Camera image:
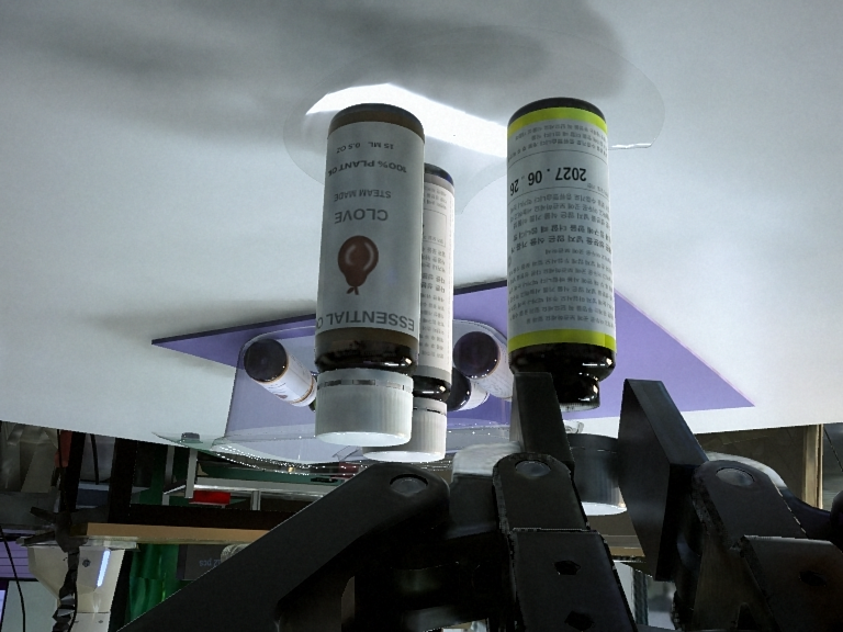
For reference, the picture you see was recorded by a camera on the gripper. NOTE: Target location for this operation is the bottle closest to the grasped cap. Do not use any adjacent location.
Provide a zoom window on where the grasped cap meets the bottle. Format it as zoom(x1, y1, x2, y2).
zoom(540, 340, 700, 500)
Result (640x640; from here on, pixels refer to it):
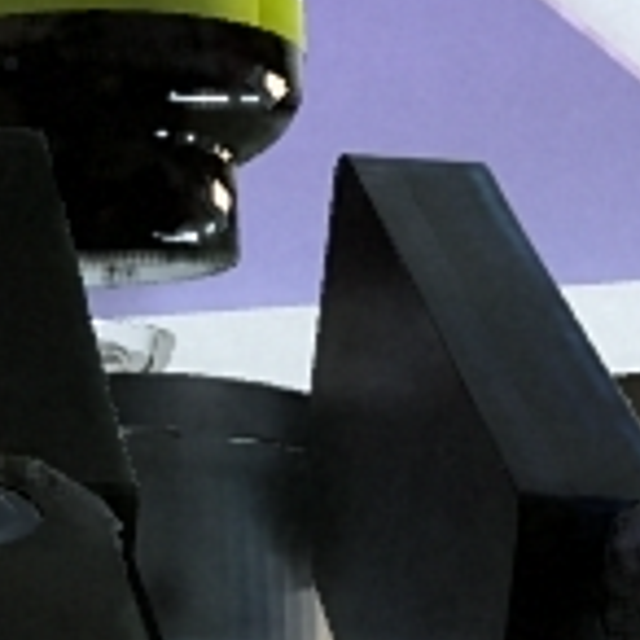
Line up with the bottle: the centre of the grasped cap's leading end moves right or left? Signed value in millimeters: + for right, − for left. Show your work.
Leading end at [140, 410], bottle at [90, 261]
Gap along the axis ≈ 8.4 mm
Pushed straight on, it lands at [136, 254]
Its miss has a component of 46.3 px right
Scale that way ≈ 18.76 px/mm
Offset = 46.3 / 18.76 = 2.5 mm
Answer: -2.5
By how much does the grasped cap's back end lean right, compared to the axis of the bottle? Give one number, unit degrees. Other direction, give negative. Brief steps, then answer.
Leading end at [140, 410]
10 mm back along its center line: [141, 601]
If it were straight, that would be at [145, 602]
The difference has a component of 4.6 px left
At about 19.49 px/mm, that's 4.6 / 19.49 = 0.2 mm
Its back end leans asin(0.2 / 10) = 1° that way, so its leading end points right
Answer: -1
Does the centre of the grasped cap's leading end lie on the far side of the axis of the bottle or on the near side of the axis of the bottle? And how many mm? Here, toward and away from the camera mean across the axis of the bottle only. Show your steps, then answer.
Leading end at [140, 410], bottle at [90, 261]
Gap along the axis ≈ 8.4 mm
Pushed straight on, it lands at [136, 254]
Its miss has a component of 6.6 px to the near side
Scale that way ≈ 3.43 px/mm
Offset = 6.6 / 3.43 = 1.9 mm
Answer: near side, 1.9 mm
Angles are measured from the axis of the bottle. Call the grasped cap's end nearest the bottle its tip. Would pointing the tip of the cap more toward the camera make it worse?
No
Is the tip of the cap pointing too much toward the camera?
No
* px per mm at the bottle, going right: 18.6
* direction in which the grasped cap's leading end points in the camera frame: [0.06, -0.94, 0.33]
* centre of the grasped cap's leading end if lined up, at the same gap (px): [93, 415]
